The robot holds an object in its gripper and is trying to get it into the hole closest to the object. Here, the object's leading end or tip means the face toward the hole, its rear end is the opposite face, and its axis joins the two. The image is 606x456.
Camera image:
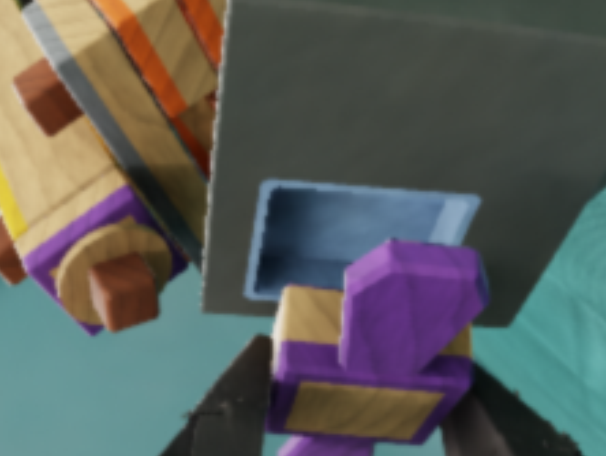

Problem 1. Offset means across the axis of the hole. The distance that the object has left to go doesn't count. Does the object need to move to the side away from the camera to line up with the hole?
No
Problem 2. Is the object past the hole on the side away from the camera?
Yes
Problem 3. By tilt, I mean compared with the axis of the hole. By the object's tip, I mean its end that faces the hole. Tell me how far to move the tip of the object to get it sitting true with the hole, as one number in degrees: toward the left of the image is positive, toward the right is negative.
4°
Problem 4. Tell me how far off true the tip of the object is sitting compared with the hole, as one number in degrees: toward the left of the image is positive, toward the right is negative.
-4°
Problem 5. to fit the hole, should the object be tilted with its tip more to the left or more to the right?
left
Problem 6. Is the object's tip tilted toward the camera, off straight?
Yes.
